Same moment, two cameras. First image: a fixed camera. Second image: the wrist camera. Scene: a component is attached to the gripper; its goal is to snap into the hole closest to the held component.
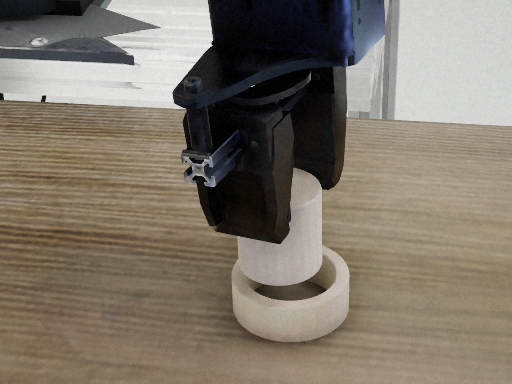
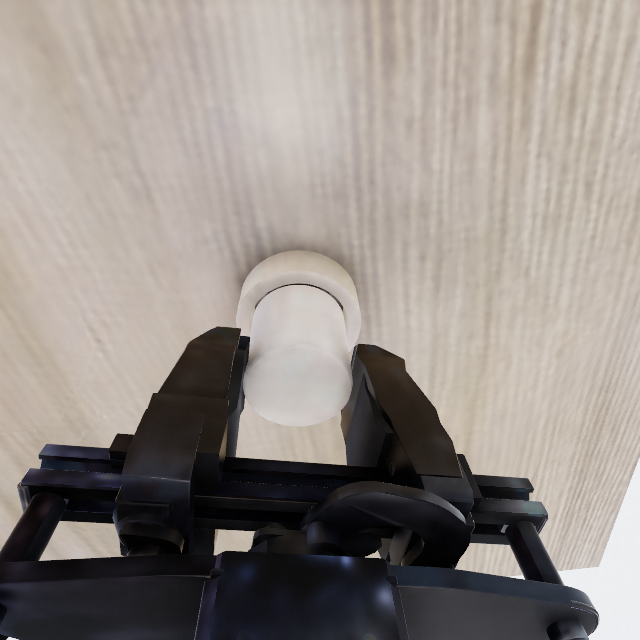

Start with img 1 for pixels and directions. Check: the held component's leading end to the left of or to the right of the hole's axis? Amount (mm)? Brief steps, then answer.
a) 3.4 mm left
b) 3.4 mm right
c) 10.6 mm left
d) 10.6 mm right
Leading end at (280, 261), hole at (290, 271)
Gap along the axis ≈ 3.8 mm
Pushed straight in, it lands at (280, 270)
Its miss has a component of 9.8 px left
Scale that way ≈ 2.87 px/mm
Offset = 9.8 / 2.87 = 3.4 mm
Answer: a

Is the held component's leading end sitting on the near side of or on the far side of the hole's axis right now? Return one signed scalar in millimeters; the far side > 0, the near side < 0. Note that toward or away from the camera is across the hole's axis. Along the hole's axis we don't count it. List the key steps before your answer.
Img 1: leading end at (280, 261), hole at (290, 271)
Img 2: leading end at (298, 324), hole at (299, 326)
Let g be the gap along the axis, d the offset away from img 1's camera, and s the offset to the right in img 1
s ≈ -3.4 mm
In img 1 it looks 3.6 mm out along the axis: 0.81 g + 0.58 d = 3.6
In img 2 it looks -0.1 mm across the axis (right is positive): 0.95 d + 0.31 s = -0.1
Solving: g = 3.7 mm, d = 1.0 mm
Answer: 1.0
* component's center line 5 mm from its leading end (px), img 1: (280, 249)
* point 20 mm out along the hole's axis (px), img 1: (289, 223)
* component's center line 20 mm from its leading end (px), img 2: (298, 364)
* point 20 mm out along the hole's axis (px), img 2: (298, 366)
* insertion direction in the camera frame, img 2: [-0.03, -0.56, 0.82]
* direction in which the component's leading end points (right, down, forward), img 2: [-0.03, -0.55, 0.83]
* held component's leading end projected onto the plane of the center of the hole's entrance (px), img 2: (298, 317)

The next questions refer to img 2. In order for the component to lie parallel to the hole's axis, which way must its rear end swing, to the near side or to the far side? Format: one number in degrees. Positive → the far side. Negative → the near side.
1
